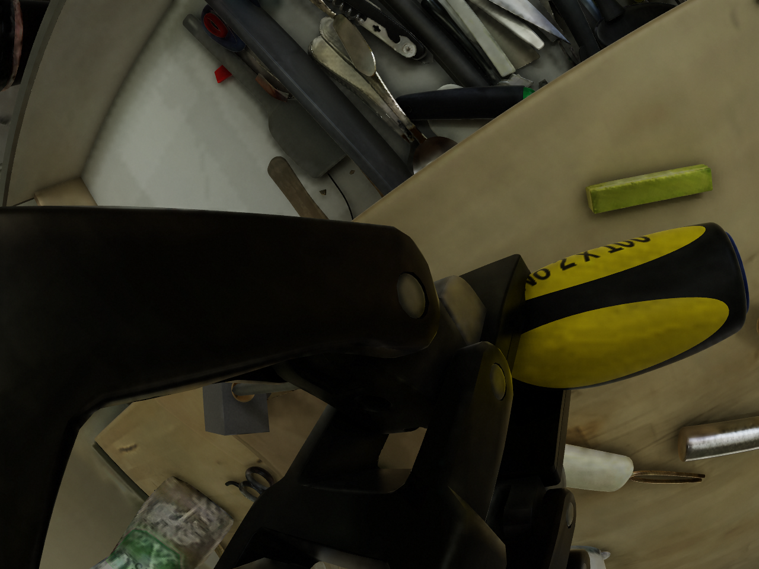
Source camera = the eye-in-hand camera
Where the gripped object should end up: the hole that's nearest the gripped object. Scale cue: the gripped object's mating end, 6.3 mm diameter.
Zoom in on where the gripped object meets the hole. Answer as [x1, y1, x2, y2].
[180, 330, 280, 430]
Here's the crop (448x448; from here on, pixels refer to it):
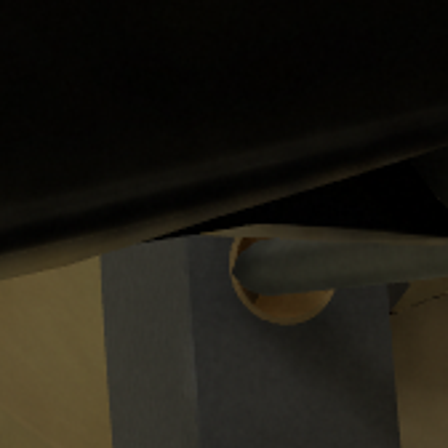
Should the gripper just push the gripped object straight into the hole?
Not yet. Tilt the gripped object's back end 6° towards the camera, pivoting on its leading end. Move the gripped object 6 mm away from the camera. Then slide it straight in.
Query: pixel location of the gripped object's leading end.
(238, 271)
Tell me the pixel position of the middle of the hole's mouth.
(284, 266)
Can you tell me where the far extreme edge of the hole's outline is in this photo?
(331, 261)
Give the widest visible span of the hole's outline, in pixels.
104 px
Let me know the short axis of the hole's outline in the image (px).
95 px
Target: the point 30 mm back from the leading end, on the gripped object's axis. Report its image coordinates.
(369, 254)
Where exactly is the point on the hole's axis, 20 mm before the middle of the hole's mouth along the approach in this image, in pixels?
(354, 258)
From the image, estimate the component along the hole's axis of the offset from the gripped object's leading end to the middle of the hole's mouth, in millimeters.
2 mm
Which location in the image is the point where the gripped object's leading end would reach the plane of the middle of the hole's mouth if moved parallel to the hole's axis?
(233, 272)
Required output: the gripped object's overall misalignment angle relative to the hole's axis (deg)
6°
